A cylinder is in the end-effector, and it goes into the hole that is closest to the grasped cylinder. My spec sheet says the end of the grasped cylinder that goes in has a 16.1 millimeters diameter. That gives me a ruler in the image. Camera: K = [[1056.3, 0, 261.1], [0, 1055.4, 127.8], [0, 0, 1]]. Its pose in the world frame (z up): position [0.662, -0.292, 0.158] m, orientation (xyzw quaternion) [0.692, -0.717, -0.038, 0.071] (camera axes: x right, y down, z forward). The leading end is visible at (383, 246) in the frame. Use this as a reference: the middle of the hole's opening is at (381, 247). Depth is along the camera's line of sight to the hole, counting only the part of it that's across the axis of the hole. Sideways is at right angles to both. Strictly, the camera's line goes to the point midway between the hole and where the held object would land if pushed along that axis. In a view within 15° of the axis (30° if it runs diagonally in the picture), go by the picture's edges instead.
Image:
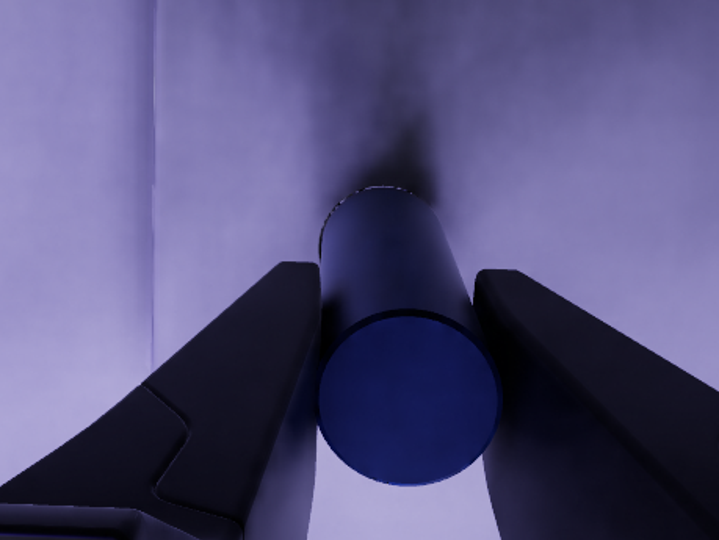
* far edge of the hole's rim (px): (412, 297)
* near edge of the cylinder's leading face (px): (351, 194)
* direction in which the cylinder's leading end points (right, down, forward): [0.07, -0.16, 0.99]
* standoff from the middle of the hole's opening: 4.8 mm
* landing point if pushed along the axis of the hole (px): (377, 236)
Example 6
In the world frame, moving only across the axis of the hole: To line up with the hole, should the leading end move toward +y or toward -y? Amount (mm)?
-y, 0.5 mm
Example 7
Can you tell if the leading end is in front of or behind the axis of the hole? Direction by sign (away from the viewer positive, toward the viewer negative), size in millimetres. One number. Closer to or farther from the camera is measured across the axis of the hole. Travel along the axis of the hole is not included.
-1.5
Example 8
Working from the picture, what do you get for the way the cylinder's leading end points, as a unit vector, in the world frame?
[0.00, -0.12, -0.99]
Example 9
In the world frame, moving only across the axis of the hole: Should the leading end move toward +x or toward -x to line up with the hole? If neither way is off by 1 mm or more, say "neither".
-x
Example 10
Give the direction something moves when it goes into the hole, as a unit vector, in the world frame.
[0.00, 0.00, -1.00]
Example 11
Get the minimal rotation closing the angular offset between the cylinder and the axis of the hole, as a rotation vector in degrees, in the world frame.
[7, 0, 0]
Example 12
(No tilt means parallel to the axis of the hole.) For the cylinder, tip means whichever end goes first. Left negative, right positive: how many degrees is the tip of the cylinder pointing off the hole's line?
6°
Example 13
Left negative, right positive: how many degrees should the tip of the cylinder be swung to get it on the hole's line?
-6°
